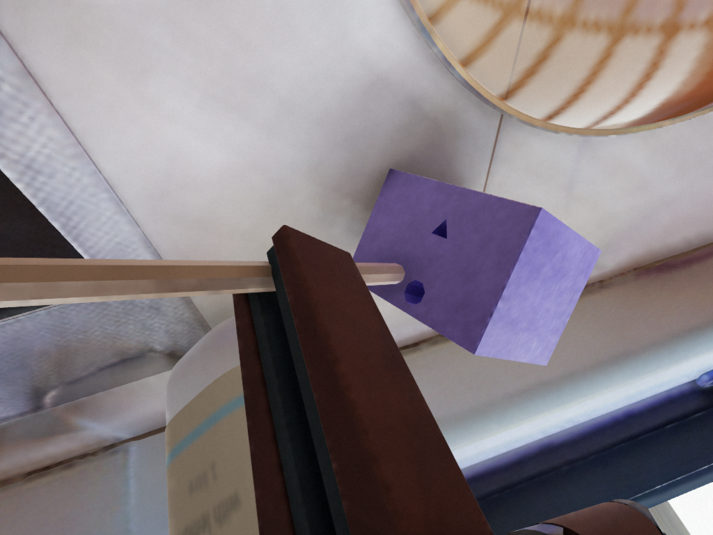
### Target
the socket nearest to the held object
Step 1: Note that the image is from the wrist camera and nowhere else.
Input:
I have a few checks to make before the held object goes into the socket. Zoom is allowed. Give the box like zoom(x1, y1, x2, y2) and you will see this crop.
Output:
zoom(320, 200, 460, 340)
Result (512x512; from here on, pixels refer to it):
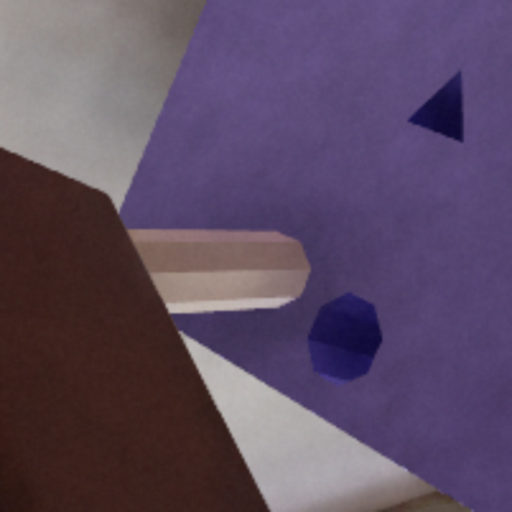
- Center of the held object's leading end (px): (276, 269)
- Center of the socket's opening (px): (343, 339)
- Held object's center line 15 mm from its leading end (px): (192, 271)
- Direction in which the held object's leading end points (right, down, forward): [0.53, 0.00, 0.85]
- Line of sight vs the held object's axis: 27 deg
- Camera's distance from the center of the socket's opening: 15.2 cm
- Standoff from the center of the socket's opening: 12 mm
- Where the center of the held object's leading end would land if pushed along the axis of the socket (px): (356, 294)

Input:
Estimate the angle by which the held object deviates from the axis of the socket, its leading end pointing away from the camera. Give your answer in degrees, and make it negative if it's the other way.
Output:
17

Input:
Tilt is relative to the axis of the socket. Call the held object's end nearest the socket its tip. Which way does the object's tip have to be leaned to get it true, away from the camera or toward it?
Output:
Toward

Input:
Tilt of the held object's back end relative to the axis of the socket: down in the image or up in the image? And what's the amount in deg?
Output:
Down, 9 deg

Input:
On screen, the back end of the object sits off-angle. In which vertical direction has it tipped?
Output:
Down
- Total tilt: 19 deg
